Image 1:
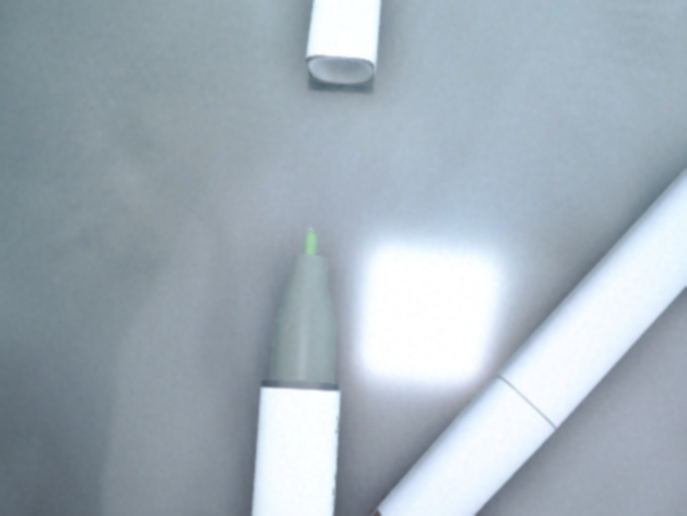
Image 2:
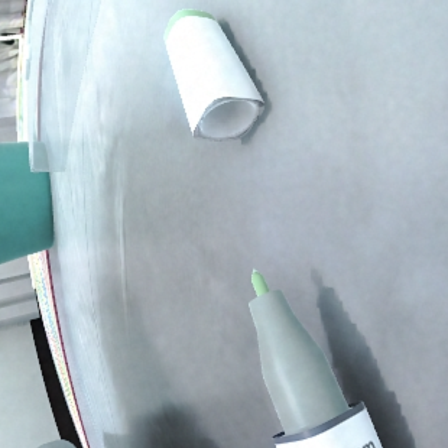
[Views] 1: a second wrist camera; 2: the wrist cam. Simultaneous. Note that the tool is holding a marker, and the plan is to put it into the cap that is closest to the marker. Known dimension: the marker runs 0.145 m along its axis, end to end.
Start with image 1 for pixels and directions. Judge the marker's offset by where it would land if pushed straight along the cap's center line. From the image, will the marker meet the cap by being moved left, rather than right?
No
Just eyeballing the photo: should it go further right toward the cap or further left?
It should go further right.
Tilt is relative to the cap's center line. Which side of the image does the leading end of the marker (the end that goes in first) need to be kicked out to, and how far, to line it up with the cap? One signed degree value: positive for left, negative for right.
-2.4°
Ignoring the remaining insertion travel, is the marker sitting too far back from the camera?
No.
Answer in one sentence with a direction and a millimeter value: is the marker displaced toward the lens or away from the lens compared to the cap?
It is displaced 6.3 mm toward the lens.
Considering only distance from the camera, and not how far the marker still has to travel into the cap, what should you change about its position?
Move it farther from the camera
